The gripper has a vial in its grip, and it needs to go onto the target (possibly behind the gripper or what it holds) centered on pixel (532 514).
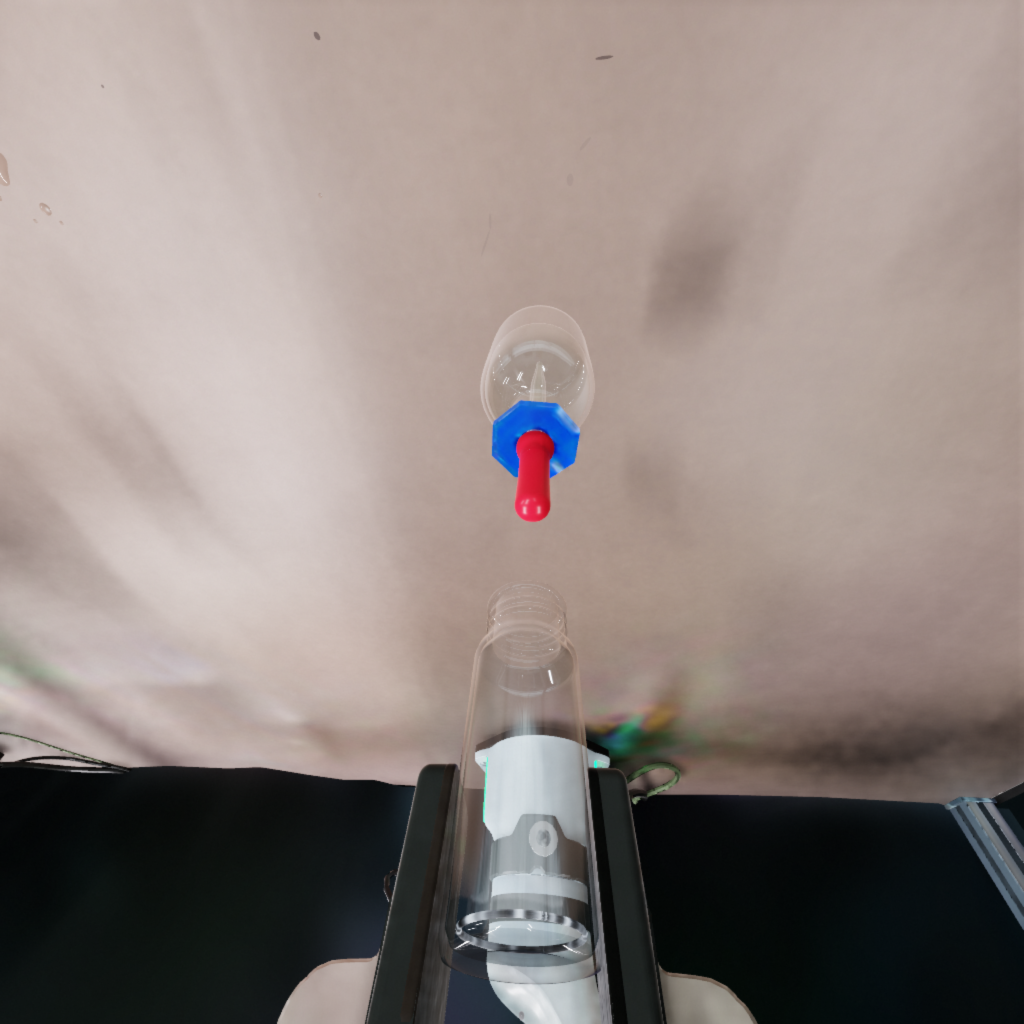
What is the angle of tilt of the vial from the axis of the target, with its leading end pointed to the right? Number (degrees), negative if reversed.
-1
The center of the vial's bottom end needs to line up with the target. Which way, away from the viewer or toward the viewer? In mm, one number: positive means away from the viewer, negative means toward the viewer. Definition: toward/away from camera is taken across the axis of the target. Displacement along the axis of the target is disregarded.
-6.2
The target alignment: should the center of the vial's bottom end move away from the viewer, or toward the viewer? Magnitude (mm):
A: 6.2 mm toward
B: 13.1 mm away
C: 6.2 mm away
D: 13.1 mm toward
A
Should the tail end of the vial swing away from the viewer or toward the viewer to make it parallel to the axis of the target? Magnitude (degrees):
away, 7°
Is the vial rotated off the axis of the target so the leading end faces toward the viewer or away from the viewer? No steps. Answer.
away
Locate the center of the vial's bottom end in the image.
(526, 607)
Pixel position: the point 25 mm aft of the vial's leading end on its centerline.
(525, 683)
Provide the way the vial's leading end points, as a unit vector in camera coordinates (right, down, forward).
[0.04, -0.56, 0.83]
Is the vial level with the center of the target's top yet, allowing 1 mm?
no
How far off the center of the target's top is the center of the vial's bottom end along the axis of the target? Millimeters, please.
34.4 mm
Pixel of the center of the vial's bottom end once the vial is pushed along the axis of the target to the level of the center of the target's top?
(530, 528)
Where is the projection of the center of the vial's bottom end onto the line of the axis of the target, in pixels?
(528, 594)
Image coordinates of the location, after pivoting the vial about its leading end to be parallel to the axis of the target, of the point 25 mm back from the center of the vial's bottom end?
(522, 689)
